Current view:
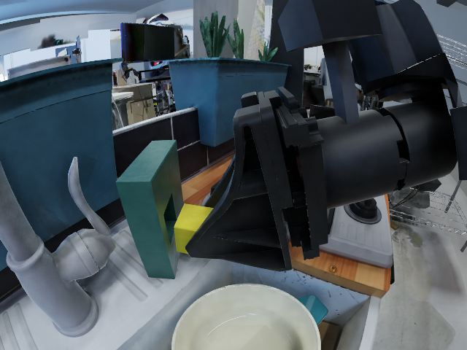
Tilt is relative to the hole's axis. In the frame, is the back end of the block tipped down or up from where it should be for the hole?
down

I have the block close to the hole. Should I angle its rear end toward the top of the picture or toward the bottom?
Top

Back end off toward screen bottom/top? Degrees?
Toward screen bottom, 9°

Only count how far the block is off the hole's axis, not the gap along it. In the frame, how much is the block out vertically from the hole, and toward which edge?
7.3 mm, toward the bottom edge

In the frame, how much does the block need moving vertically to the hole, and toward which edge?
7.3 mm, toward the top edge

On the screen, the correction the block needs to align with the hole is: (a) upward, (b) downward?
(a) upward
